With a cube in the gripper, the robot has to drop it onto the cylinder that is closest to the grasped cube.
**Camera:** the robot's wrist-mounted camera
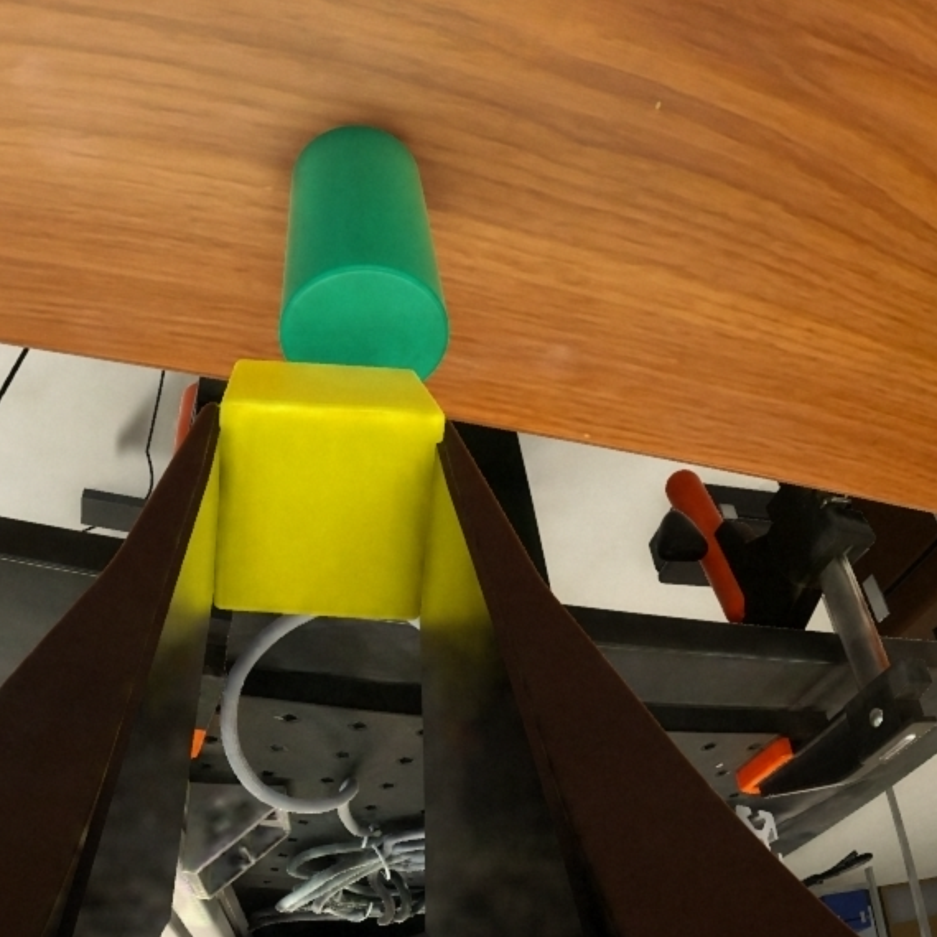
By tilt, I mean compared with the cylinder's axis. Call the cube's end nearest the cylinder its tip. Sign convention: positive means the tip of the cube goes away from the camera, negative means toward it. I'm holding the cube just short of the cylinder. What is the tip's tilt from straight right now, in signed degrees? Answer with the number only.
27
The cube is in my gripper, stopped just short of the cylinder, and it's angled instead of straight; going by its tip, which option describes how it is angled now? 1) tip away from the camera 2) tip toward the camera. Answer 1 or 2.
1
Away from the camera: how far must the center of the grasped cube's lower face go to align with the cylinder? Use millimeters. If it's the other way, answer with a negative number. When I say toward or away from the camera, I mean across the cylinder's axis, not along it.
-9.5
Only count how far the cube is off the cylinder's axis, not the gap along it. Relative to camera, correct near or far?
Near
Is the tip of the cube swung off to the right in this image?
No.
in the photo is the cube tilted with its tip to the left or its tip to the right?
left
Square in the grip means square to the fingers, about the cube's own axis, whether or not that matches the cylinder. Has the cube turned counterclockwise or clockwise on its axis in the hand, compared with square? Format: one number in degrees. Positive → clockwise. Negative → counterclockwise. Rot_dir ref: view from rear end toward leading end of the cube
1
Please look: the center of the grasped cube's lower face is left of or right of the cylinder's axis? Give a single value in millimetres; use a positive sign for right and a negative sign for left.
-7.6
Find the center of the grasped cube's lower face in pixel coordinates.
(319, 453)
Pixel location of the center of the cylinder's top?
(364, 339)
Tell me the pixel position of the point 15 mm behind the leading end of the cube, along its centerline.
(320, 484)
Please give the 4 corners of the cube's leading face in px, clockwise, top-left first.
(235, 356), (416, 368), (397, 544), (227, 533)
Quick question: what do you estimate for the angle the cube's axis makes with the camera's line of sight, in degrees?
17
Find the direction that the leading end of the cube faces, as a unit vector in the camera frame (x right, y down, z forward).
[0.03, -0.29, 0.96]
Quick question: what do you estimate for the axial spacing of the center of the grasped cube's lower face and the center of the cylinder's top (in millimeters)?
18.1
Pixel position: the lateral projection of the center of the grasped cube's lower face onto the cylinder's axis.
(367, 409)
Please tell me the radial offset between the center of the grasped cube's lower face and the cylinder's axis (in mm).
12.2
